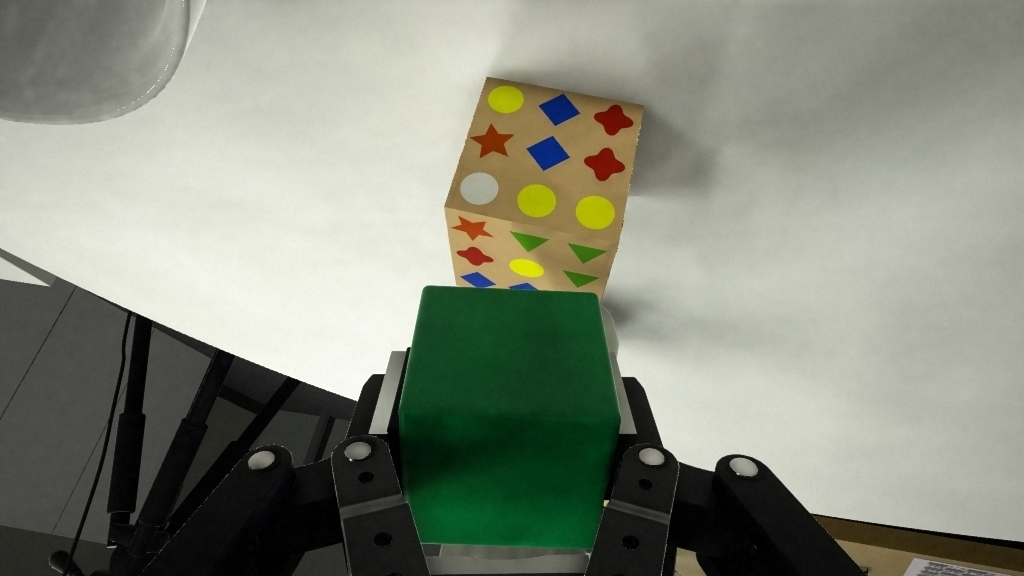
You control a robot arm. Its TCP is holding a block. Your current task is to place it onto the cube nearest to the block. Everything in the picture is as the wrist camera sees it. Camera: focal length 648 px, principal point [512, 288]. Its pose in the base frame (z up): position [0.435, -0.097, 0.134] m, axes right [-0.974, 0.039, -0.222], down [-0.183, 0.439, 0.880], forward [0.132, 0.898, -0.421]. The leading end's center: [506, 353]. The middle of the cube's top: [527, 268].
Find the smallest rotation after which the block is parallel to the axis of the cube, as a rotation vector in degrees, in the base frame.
[-29, 13, 0]
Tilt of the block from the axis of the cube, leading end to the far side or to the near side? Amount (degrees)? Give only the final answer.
31° to the far side
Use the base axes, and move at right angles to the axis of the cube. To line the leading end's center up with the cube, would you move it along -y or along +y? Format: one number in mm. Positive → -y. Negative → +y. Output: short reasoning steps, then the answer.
Move right ≈ -0.1 mm, along [-0.99, 0.13, 0.00]
Move to the far side ≈ 5.5 mm, along [0.13, 0.99, 0.00]
y: -0.1 × 0.13 + 5.5 × 0.99 = 5.4 mm
Answer: -5.4
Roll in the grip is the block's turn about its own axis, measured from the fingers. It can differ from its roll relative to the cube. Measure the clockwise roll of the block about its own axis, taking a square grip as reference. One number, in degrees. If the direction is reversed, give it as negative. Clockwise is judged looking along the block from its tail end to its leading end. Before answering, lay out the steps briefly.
Across its leading end, its midline runs from [424, 349] to [588, 356]
Square in the fingers, that would run from [424, 351] to [588, 355]
So it's rolled about 1° clockwise
Answer: +1
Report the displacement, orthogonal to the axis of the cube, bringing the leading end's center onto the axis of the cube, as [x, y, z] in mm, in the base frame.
[0.8, 5.5, 0.0]
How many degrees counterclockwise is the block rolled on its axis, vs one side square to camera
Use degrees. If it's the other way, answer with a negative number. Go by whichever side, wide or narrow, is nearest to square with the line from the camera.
-2
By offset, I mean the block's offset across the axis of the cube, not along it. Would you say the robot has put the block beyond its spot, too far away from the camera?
No
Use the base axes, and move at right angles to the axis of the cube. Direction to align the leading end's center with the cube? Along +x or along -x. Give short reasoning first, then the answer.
Move right ≈ -0.1 mm, along [-0.99, 0.13, 0.00]
Move to the far side ≈ 5.5 mm, along [0.13, 0.99, 0.00]
x: -0.1 × -0.99 + 5.5 × 0.13 = 0.8 mm
Answer: +x
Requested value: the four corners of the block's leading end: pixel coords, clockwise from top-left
[422, 282], [598, 290], [578, 414], [426, 408]
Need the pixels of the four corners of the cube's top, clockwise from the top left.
[442, 208], [620, 244], [596, 316], [454, 286]
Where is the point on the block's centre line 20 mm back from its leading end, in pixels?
[506, 400]
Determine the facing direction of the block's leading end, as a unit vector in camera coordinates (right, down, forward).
[0.00, -0.57, 0.82]
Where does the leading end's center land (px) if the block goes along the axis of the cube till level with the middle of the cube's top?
[529, 260]
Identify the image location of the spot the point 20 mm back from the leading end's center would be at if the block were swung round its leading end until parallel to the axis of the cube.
[491, 416]
